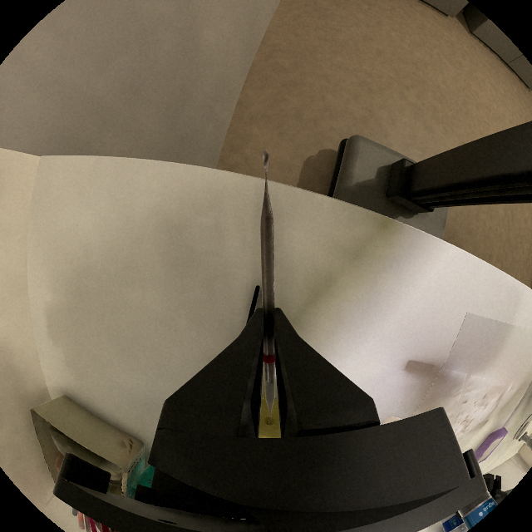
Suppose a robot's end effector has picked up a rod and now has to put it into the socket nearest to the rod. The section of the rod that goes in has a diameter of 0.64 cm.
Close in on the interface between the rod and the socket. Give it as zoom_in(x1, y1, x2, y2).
zoom_in(220, 380, 320, 480)
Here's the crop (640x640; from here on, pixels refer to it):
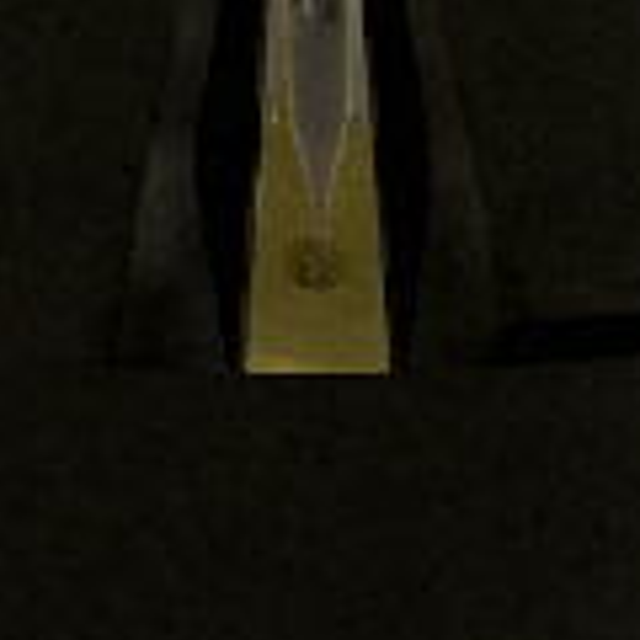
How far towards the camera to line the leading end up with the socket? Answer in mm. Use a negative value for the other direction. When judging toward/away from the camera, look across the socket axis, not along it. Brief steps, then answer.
Leading end at (321, 284), socket at (314, 263)
Gap along the axis ≈ 3.0 mm
Pushed straight in, it lands at (315, 299)
Its miss has a component of 33.4 px nearer to the camera
Scale that way ≈ 5.7 px/mm
Offset = 33.4 / 5.7 = 5.9 mm
Answer: -5.9
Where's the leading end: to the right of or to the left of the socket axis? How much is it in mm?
Right, 1.7 mm
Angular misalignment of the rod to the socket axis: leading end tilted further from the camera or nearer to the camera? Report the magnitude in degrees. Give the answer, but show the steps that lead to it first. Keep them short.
Leading end at (321, 284)
30 mm back along its center line: (319, 133)
If it were straight, that would be at (392, 113)
The difference has a component of 34.2 px nearer to the camera
At about 5.9 px/mm, that's 34.2 / 5.9 = 5.8 mm
Its tail end leans asin(5.8 / 30) = 11° that way, so its leading end points further from the camera
Answer: Further, 11°
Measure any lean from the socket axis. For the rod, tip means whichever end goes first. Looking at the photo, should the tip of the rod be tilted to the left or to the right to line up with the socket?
To the left.
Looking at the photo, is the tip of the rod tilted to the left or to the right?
To the right.
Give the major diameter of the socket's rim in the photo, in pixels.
74 px
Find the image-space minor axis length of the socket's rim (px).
50 px
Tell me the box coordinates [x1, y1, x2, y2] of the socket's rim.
[278, 237, 351, 290]
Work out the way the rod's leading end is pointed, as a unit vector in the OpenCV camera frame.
[0.02, 0.96, 0.29]
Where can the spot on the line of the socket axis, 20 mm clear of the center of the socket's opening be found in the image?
(358, 156)
